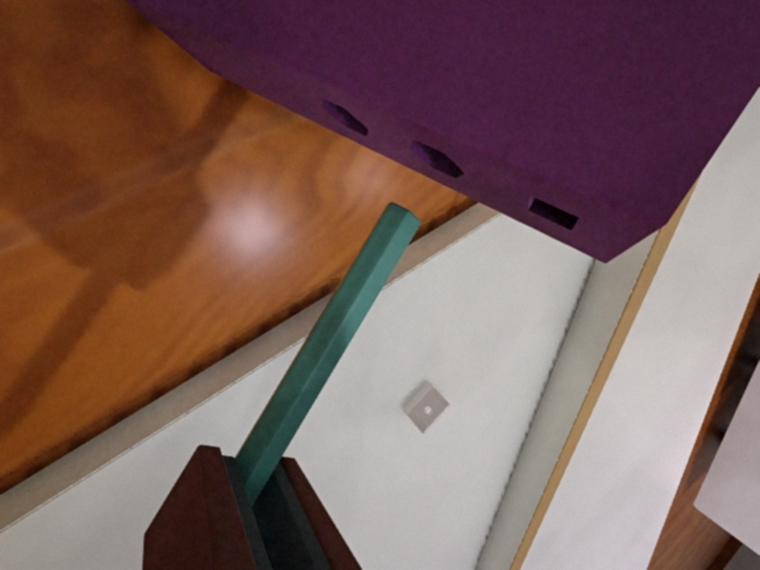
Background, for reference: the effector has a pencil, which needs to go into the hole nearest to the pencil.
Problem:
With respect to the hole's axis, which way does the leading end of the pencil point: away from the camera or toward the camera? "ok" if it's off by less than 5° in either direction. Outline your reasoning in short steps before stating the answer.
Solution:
If it were straight, the pencil would be seen about 84° from end-on
It's seen about 77° from end-on
Its tail end leans 84 - 77 = 7° toward the camera, so its leading end points away from the camera
Answer: Away
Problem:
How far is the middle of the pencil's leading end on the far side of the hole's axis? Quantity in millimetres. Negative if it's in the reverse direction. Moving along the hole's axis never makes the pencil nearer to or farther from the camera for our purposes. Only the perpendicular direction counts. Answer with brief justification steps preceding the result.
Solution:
Leading end at [404, 212], hole at [435, 160]
Gap along the axis ≈ 11.7 mm
Pushed straight in, it lands at [433, 163]
Its miss has a component of 3.9 px away from the camera
Scale that way ≈ 1.32 px/mm
Offset = 3.9 / 1.32 = 3.0 mm
Answer: 3.0
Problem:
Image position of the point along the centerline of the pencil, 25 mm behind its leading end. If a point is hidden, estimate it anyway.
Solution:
[343, 314]
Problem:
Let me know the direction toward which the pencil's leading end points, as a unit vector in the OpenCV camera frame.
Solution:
[0.51, -0.86, 0.03]
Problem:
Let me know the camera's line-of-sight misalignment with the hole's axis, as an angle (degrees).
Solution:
75
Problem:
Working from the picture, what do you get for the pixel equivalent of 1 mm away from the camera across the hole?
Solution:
1.4
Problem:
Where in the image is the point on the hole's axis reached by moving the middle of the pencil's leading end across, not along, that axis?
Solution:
[405, 211]
